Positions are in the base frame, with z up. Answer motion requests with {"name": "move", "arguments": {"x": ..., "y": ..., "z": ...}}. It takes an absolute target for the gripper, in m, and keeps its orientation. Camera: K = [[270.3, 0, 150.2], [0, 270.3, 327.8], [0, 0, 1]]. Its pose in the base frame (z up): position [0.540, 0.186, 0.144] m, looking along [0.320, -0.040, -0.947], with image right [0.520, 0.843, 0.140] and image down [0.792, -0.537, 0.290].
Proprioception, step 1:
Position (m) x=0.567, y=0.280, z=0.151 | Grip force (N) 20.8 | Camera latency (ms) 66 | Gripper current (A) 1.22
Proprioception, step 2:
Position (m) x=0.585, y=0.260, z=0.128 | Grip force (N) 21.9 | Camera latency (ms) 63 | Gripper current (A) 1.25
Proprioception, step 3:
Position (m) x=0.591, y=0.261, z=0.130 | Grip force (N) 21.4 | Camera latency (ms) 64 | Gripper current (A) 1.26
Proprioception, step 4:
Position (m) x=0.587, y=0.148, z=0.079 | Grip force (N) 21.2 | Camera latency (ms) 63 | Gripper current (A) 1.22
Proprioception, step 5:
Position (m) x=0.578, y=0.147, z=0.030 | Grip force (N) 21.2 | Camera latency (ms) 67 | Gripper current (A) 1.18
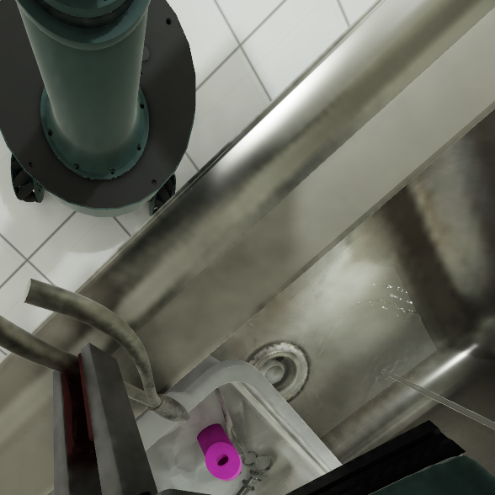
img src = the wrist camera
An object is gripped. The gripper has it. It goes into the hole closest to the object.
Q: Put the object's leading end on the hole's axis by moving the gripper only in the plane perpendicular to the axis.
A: {"name": "move", "arguments": {"x": 0.581, "y": 0.144, "z": 0.034}}

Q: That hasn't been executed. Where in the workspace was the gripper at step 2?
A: x=0.585, y=0.260, z=0.128
